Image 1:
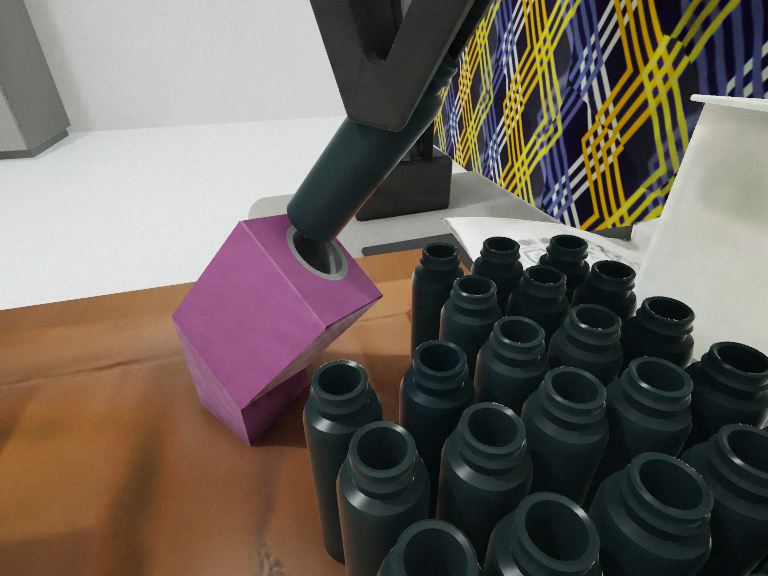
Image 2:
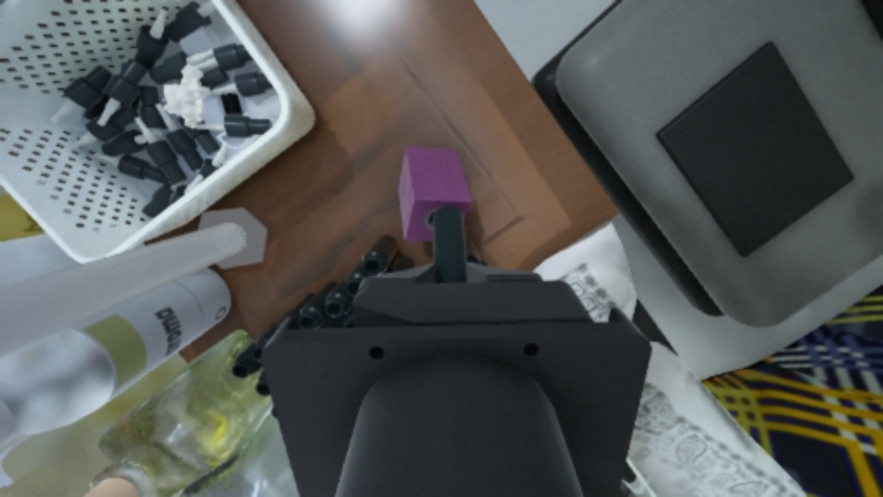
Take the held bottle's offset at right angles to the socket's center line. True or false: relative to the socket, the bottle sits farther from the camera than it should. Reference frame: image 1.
True
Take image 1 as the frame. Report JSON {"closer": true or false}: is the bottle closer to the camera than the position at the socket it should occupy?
{"closer": false}
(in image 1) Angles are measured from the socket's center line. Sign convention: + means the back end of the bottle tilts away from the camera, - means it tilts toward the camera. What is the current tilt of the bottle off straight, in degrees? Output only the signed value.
-8
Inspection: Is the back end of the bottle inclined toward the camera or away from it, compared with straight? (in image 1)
The back end is inclined 8° toward the camera.
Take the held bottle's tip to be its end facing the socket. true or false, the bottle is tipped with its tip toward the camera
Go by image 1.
false
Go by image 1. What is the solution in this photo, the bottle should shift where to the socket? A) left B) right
B
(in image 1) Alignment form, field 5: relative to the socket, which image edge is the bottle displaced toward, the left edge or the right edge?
Left edge
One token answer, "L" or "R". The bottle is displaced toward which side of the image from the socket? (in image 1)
L
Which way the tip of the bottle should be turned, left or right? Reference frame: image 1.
It should be turned to the left.
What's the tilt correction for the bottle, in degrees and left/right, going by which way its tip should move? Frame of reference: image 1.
2° left
